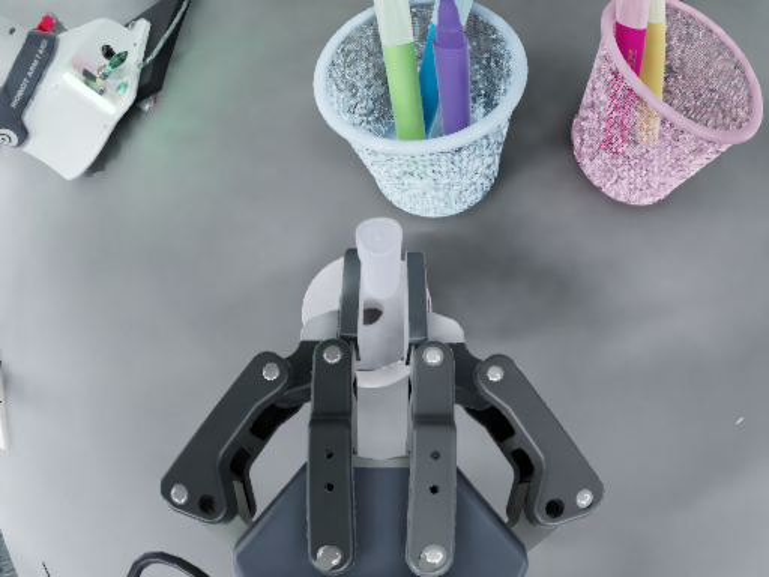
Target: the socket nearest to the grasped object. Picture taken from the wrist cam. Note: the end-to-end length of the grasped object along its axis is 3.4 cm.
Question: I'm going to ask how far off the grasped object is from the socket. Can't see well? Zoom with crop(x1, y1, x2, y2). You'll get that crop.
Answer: crop(280, 190, 440, 350)
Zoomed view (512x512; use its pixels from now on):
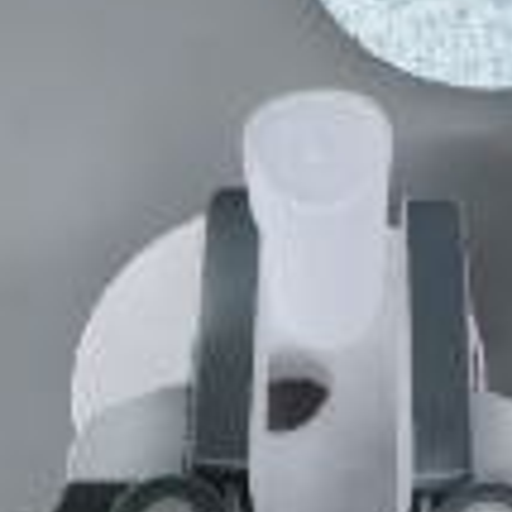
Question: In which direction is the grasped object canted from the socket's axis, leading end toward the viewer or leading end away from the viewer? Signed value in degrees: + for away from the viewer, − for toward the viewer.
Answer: 1
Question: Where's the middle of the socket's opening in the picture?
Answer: (275,374)
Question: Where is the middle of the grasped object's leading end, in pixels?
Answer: (323,293)
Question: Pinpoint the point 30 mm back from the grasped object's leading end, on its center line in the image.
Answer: (318,166)
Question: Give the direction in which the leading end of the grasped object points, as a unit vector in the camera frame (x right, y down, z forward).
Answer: [0.01, 0.43, 0.90]
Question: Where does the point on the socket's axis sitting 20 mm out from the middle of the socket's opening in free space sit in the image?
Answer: (263,311)
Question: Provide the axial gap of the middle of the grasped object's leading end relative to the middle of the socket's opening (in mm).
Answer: 20.7 mm
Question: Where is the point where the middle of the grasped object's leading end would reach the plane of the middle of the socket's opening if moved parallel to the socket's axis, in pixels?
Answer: (329,360)
